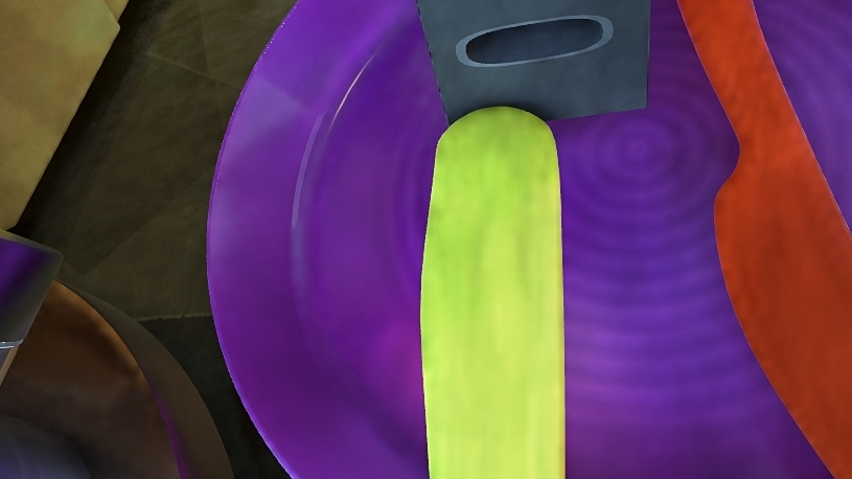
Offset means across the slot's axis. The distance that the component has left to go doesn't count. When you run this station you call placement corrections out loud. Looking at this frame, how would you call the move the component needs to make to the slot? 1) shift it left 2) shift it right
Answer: 2

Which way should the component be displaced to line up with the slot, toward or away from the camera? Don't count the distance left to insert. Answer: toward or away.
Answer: toward

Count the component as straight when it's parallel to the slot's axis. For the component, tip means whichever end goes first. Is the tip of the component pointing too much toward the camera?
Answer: Yes
